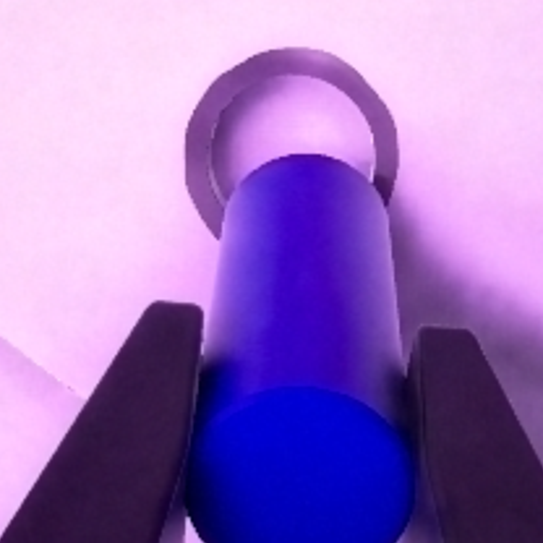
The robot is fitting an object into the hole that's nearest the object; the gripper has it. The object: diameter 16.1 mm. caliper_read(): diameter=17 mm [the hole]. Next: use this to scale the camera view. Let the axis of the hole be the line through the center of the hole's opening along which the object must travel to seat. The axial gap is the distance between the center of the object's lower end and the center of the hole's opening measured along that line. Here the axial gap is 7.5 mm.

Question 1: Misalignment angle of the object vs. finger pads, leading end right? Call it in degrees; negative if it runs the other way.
+1
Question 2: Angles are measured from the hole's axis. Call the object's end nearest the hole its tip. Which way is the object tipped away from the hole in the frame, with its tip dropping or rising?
rising
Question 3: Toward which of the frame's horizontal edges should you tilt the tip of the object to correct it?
Toward the bottom edge
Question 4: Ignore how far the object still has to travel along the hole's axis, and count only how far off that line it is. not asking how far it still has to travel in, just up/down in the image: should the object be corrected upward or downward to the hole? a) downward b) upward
b
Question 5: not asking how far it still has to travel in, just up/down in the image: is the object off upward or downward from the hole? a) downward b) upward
a
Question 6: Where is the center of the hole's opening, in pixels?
(290, 159)
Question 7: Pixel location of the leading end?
(305, 229)
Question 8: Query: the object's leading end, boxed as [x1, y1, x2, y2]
[223, 151, 388, 305]
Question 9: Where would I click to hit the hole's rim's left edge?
(205, 159)
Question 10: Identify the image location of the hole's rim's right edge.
(376, 160)
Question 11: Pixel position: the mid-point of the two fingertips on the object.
(289, 353)
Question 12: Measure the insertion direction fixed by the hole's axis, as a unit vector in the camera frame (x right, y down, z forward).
[0.04, -0.14, 0.99]
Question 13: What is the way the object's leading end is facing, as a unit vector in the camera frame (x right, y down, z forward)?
[0.04, -0.39, 0.92]
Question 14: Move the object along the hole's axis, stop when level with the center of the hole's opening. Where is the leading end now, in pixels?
(306, 221)
